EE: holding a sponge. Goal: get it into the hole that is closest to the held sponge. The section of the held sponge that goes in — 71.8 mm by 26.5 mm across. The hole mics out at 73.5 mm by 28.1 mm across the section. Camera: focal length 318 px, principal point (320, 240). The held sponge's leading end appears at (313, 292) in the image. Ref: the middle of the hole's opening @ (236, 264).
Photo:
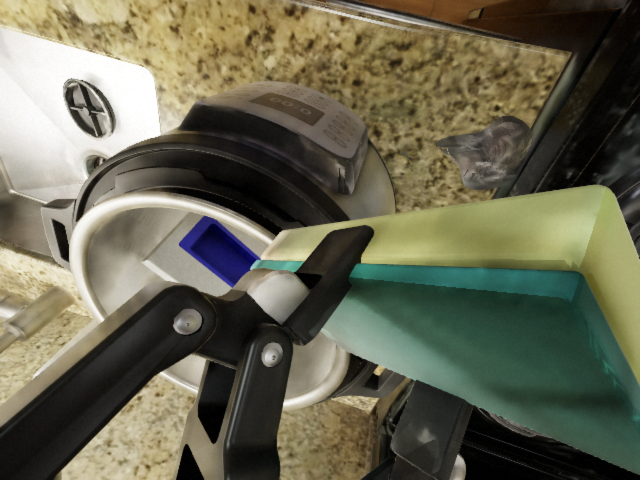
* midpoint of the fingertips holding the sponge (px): (417, 293)
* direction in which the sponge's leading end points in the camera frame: [-0.54, 0.02, 0.84]
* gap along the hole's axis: 114.5 mm
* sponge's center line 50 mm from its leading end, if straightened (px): (381, 297)
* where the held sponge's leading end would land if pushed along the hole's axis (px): (236, 287)

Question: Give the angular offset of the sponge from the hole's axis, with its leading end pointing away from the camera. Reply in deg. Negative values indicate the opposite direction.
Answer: 2.0

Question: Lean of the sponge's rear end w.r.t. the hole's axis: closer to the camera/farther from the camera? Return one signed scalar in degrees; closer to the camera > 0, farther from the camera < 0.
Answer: 2.0

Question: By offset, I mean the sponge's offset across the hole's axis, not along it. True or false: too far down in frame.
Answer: True

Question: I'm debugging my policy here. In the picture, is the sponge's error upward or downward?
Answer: Downward

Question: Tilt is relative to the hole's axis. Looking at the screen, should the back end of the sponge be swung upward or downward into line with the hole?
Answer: upward

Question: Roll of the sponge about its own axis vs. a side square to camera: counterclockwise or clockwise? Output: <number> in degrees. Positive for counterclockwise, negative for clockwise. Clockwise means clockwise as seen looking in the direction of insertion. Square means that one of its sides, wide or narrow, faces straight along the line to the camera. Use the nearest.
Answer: -26.0
